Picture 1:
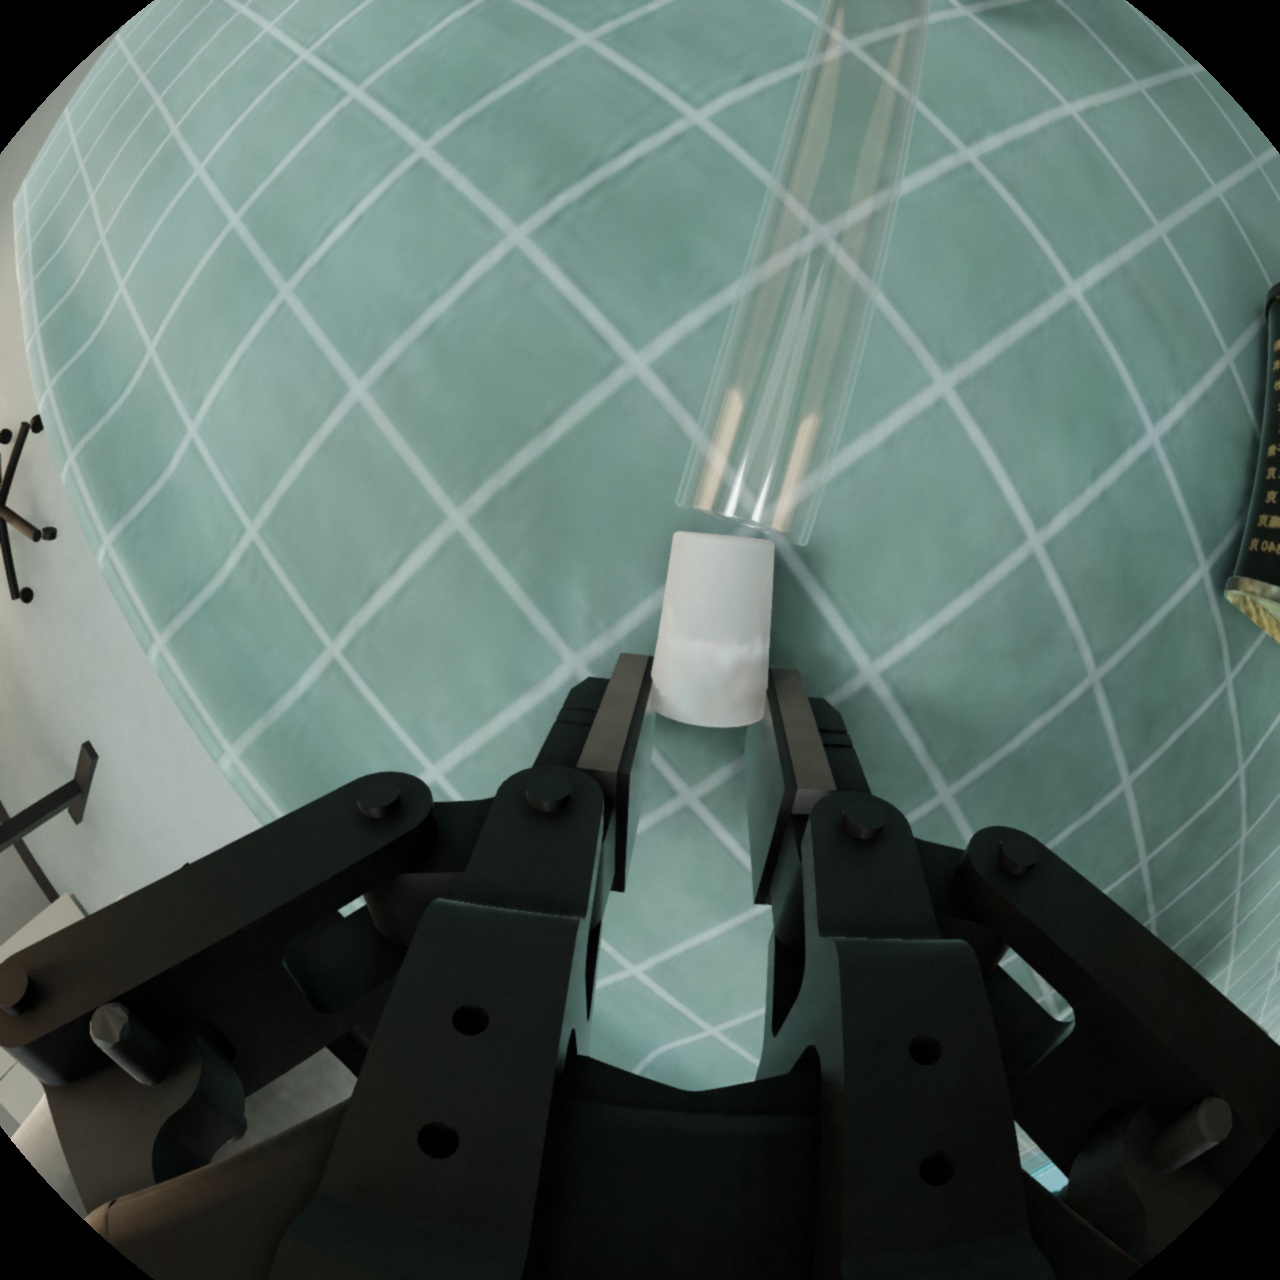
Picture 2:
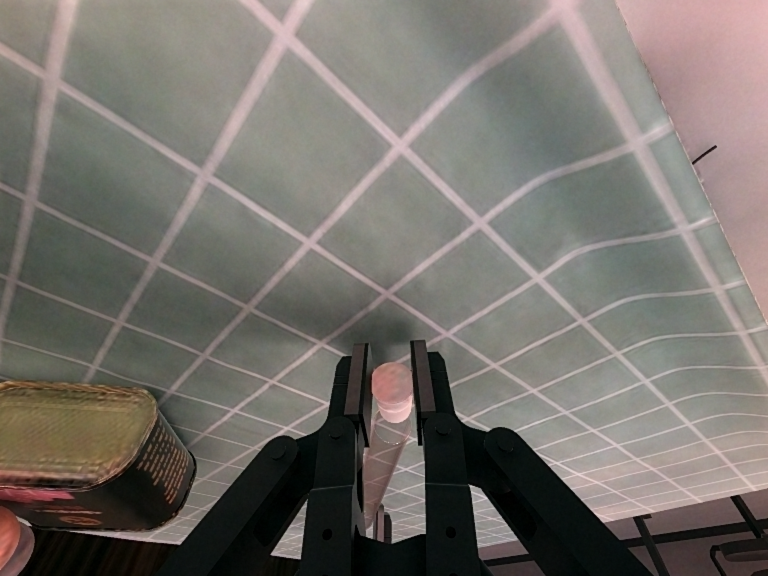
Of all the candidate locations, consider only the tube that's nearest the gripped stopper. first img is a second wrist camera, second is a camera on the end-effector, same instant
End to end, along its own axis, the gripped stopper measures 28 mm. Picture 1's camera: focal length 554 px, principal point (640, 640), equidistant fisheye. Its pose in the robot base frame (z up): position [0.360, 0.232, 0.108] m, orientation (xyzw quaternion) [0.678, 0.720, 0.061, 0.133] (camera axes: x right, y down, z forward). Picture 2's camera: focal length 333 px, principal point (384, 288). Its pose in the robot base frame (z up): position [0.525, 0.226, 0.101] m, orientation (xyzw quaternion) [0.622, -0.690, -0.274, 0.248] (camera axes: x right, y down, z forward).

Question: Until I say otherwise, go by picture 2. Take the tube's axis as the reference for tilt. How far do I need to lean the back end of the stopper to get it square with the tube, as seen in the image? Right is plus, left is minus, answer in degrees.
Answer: 10°
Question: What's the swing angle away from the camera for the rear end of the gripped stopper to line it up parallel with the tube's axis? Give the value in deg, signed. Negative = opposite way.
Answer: 7
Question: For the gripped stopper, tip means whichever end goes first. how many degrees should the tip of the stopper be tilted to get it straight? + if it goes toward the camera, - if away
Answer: +7°
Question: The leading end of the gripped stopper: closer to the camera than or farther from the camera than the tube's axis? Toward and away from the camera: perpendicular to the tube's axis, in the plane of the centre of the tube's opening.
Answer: farther
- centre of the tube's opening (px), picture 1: (740, 523)
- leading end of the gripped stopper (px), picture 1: (724, 535)
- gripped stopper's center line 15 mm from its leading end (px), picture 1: (715, 629)
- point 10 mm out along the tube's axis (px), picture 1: (720, 589)
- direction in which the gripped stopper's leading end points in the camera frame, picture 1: [0.08, -0.97, -0.21]
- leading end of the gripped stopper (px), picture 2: (395, 407)
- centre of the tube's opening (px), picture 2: (392, 423)
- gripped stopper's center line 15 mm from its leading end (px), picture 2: (393, 394)
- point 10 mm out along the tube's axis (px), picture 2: (395, 414)
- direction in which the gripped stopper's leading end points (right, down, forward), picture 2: [0.08, 0.68, 0.73]
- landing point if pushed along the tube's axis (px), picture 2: (394, 410)
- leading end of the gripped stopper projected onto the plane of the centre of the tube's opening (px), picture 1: (729, 518)
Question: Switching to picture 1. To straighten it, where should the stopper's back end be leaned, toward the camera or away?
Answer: It should be leaned away from the camera.
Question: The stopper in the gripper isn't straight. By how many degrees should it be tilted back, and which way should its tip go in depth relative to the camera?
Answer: 3°, tip toward the camera
